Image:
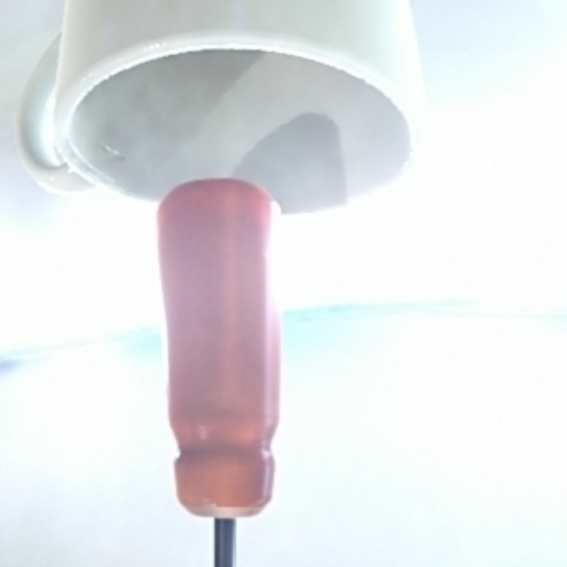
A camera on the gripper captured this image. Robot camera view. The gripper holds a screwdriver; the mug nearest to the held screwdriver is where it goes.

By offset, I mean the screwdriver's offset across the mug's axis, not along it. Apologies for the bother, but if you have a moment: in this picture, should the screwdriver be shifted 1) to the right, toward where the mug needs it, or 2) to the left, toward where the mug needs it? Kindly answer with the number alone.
1
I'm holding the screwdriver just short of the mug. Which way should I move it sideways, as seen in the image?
Right.
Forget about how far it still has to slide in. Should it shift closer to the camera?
Yes
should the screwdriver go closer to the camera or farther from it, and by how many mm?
closer to the camera, 20 mm
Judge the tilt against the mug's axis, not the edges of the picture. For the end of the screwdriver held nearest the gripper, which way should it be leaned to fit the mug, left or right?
left
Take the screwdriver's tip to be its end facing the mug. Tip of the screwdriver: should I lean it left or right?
Right.
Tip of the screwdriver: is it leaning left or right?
Left.
